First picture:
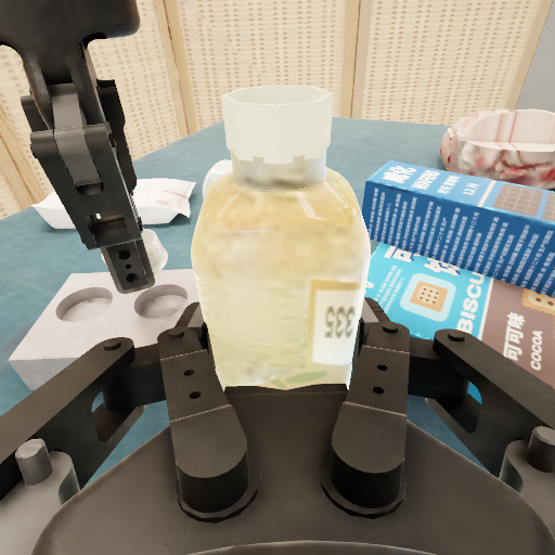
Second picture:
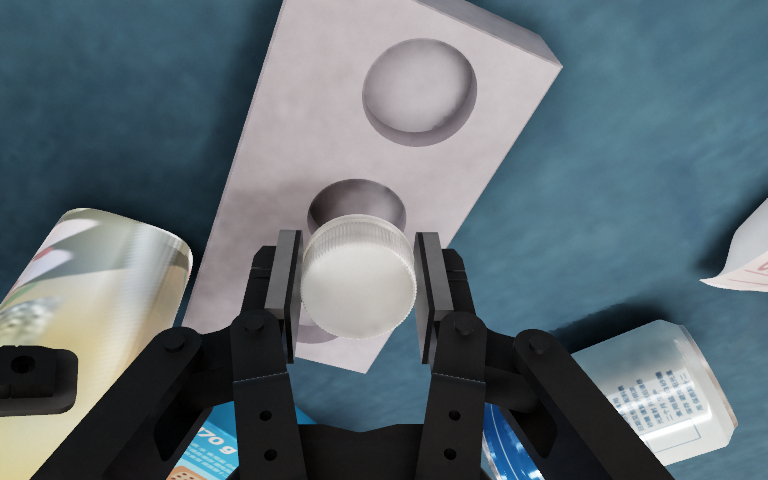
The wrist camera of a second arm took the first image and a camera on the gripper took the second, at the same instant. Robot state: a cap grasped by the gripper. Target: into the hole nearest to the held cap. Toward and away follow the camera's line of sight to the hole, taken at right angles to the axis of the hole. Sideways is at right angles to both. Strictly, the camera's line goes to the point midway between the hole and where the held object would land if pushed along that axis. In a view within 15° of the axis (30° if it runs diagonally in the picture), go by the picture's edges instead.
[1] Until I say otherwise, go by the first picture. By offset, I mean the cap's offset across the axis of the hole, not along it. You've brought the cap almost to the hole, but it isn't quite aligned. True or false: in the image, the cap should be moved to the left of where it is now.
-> False

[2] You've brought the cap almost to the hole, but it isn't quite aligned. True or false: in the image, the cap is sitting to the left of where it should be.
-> True

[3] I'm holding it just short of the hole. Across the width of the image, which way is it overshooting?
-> To the left.

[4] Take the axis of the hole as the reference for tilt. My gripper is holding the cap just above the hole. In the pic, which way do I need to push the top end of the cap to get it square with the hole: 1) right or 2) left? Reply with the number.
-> 1

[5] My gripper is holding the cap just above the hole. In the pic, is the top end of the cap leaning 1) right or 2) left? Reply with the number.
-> 2
